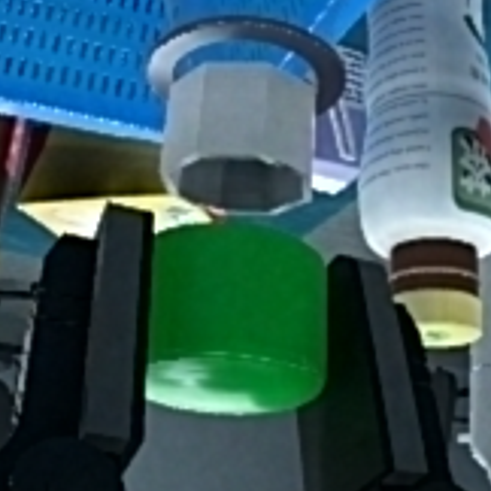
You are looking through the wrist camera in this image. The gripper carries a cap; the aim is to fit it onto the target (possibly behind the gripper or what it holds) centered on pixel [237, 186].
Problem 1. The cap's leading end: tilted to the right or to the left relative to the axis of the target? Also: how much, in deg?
left, 1°

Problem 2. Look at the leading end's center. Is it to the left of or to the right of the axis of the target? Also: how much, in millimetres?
left, 0.4 mm

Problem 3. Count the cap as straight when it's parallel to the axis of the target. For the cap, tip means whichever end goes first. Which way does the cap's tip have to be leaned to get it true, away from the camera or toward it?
Toward

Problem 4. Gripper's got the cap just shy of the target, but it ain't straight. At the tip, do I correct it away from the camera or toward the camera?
Toward

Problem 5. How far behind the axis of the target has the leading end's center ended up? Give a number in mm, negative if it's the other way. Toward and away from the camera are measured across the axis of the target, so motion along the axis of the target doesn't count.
1.7

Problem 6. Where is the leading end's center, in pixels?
(227,271)

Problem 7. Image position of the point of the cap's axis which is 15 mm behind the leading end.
(221,362)

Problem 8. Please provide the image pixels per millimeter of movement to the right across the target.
6.3

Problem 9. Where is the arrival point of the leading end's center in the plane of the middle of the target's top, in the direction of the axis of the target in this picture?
(234,190)

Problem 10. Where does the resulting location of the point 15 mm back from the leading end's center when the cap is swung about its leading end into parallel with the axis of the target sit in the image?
(219,366)
